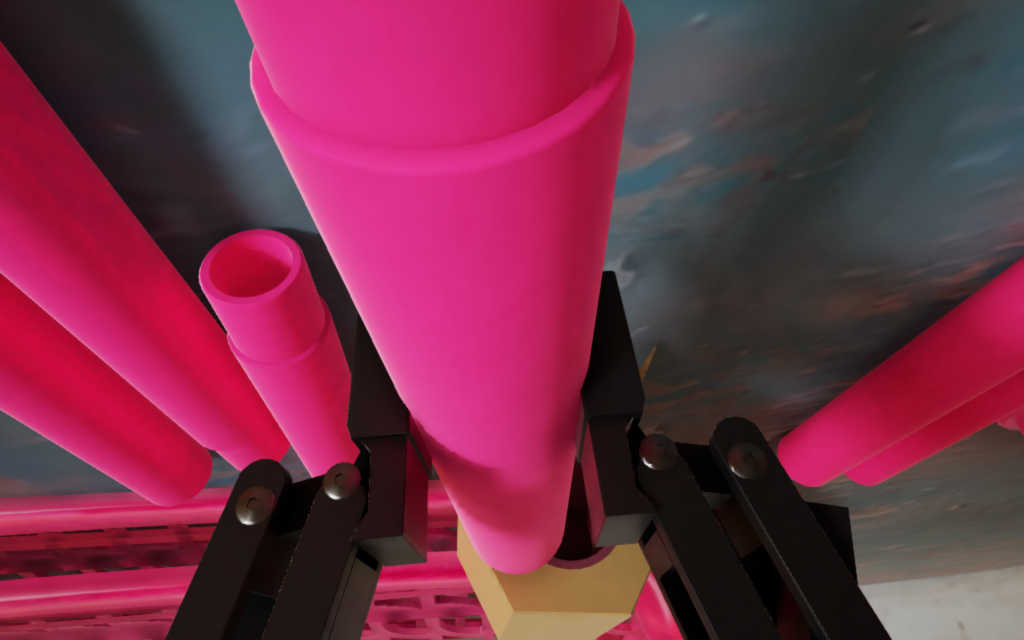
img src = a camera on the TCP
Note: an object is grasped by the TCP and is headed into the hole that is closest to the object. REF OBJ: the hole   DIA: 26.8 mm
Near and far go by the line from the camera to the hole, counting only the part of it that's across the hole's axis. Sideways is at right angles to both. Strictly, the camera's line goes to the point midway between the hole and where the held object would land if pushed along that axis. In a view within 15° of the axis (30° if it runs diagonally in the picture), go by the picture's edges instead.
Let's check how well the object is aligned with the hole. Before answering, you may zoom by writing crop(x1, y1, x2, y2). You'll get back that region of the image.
crop(390, 300, 730, 640)
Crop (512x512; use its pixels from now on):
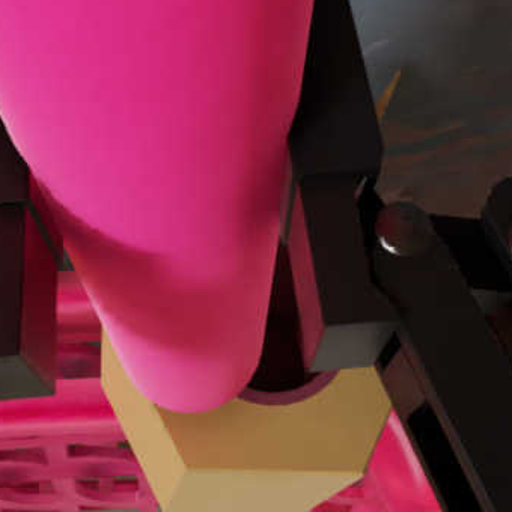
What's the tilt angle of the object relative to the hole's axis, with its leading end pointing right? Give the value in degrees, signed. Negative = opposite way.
5.1
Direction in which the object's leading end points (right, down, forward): [0.04, 0.52, 0.86]
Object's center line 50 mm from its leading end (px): (176, 248)
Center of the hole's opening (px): (268, 315)
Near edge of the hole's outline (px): (240, 385)
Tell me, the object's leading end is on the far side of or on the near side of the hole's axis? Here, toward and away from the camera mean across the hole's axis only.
Near side
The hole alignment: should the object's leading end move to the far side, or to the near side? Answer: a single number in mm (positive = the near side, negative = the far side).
-10
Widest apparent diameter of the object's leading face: 149 px
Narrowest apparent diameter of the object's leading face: 143 px
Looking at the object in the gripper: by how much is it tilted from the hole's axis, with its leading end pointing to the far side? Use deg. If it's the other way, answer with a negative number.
5.4
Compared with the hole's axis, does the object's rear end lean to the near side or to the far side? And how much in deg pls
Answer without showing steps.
Near side, 5.4°
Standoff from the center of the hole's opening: 2 mm
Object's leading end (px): (190, 336)
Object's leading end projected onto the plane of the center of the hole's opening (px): (189, 338)
